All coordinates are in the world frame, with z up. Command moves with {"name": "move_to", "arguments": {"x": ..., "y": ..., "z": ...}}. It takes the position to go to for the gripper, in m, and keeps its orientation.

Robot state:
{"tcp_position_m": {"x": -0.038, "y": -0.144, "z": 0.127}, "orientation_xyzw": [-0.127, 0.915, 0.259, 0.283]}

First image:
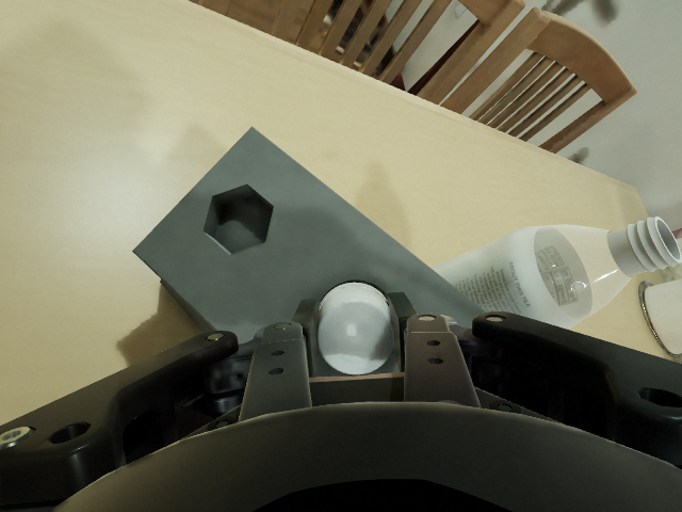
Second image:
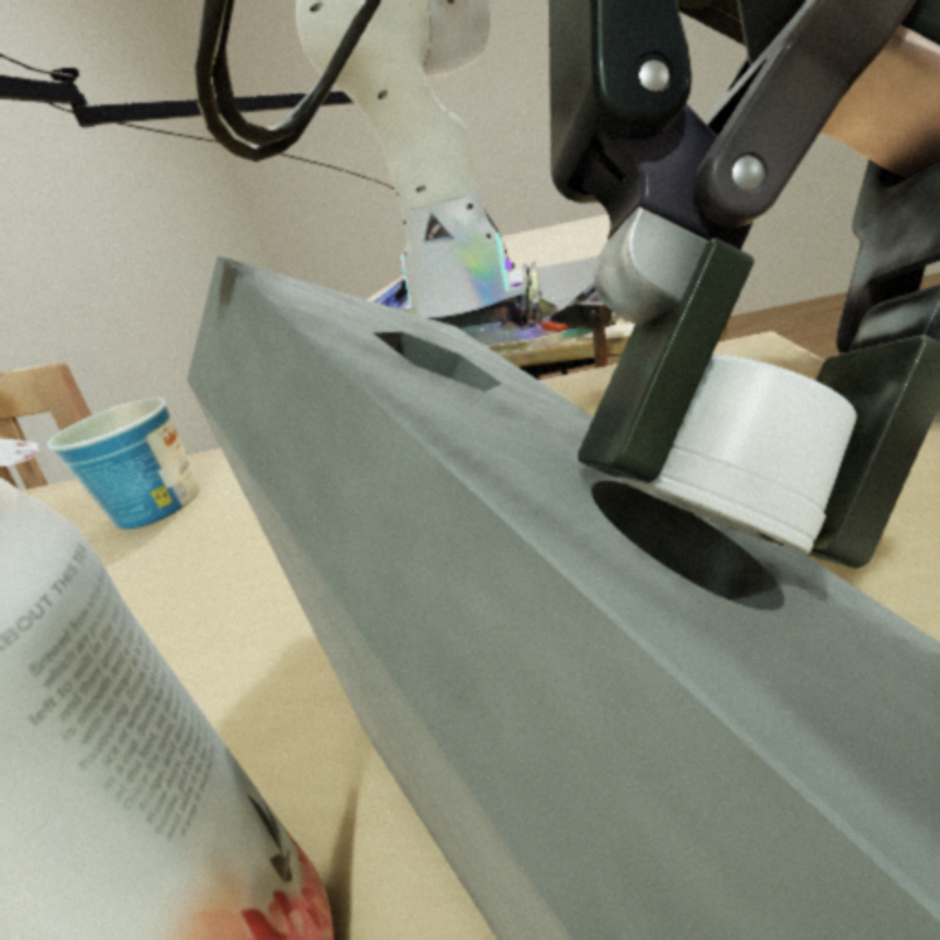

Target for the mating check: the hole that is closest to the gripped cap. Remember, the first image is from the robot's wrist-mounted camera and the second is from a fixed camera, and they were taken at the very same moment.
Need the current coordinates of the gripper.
{"x": -0.038, "y": -0.144, "z": 0.127}
